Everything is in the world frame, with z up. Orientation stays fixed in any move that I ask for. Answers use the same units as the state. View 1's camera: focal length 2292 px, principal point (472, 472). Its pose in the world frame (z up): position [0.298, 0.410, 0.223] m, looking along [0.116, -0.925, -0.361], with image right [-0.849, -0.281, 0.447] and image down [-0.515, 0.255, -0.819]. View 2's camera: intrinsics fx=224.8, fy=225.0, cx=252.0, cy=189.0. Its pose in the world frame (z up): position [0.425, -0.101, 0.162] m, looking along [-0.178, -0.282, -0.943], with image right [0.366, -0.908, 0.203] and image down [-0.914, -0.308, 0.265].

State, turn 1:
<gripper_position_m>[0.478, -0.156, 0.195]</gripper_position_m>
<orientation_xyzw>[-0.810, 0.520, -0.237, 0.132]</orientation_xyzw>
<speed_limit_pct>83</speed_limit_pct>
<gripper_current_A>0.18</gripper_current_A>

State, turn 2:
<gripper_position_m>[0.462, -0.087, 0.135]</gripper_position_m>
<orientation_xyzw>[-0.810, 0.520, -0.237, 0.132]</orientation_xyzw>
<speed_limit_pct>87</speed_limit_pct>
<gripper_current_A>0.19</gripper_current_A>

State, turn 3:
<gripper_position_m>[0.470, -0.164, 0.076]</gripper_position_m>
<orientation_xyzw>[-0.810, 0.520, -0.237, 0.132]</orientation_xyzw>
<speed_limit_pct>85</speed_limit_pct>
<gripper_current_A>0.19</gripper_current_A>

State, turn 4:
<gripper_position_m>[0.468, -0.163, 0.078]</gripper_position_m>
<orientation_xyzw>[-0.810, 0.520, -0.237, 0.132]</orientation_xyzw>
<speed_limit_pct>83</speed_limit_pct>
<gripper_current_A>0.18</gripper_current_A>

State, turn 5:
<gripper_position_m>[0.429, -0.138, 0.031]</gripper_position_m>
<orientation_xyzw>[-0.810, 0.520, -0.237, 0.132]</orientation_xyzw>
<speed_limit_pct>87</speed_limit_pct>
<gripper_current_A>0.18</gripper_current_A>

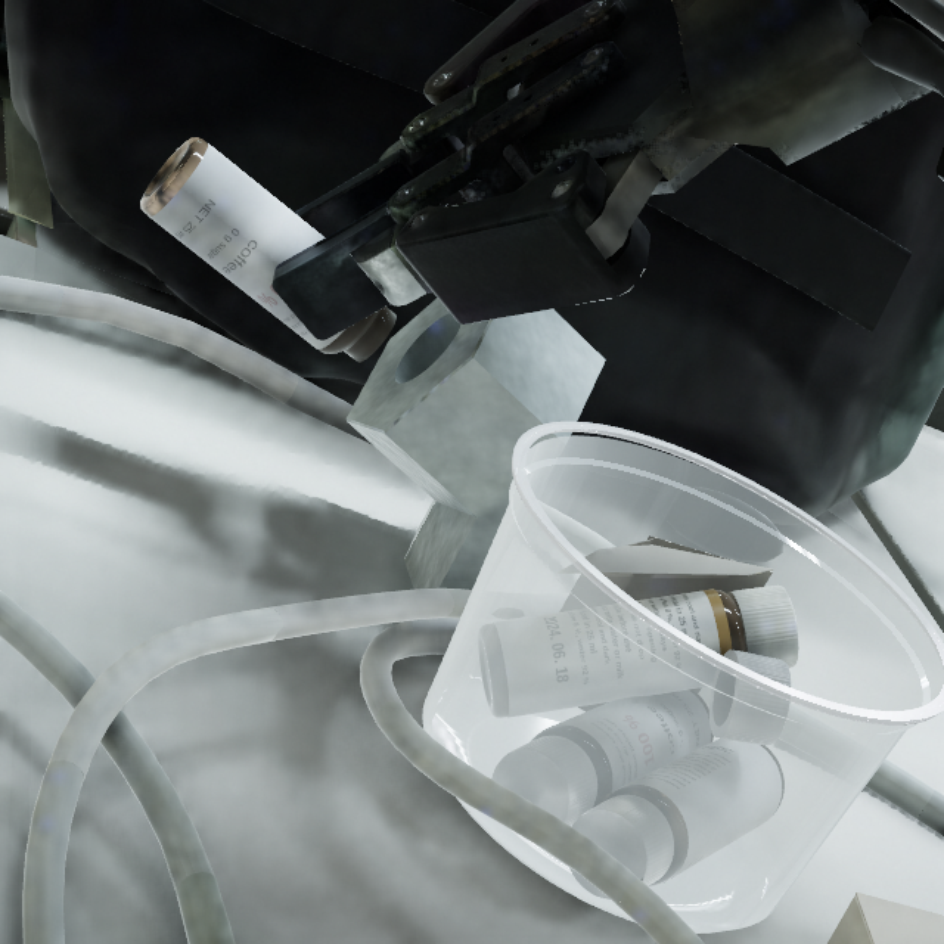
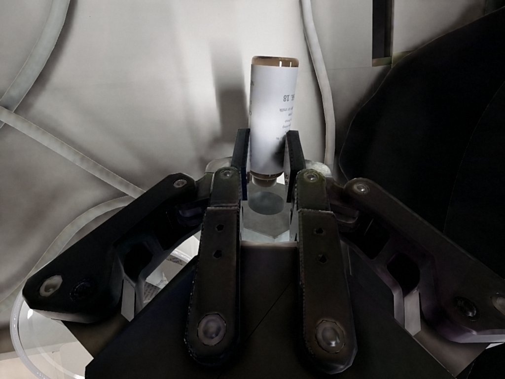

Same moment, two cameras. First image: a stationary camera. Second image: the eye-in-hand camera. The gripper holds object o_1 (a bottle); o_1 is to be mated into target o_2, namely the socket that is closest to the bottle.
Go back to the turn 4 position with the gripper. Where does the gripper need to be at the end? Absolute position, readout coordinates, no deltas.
[0.468, -0.163, 0.078]
